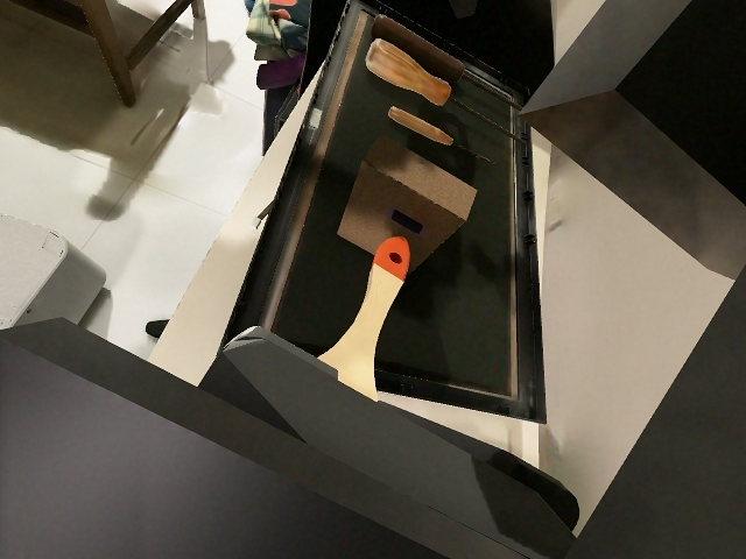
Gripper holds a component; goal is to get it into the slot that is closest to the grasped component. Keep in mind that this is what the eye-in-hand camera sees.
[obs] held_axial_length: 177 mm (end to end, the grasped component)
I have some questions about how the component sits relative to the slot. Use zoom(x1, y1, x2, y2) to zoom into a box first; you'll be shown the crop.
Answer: zoom(320, 190, 490, 360)
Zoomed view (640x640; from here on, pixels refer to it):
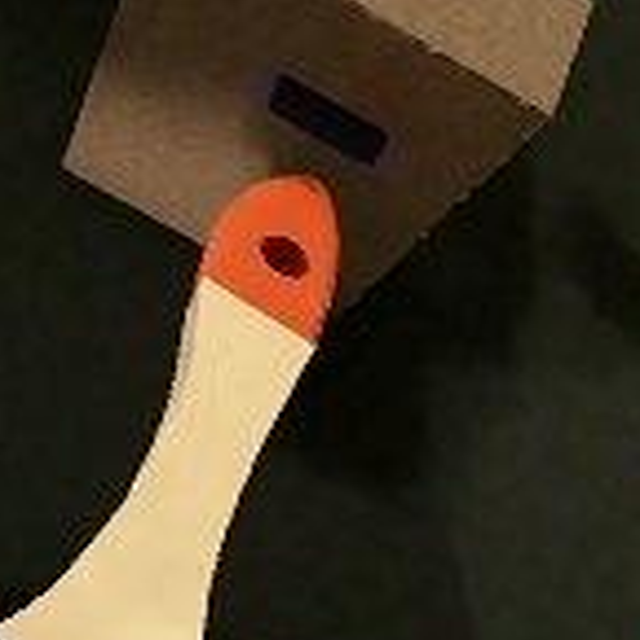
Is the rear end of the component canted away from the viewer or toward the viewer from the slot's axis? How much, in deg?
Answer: 13° toward
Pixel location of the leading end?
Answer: (309, 190)
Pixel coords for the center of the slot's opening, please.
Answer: (326, 121)
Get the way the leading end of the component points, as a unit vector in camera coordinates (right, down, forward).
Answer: [0.36, -0.69, 0.63]
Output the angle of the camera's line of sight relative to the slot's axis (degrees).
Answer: 51
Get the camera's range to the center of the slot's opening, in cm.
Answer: 21.3 cm
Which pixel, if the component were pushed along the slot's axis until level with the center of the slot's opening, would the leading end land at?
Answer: (340, 126)
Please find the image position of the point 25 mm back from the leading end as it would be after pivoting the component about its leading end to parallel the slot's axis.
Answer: (256, 300)
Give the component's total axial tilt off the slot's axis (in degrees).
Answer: 13
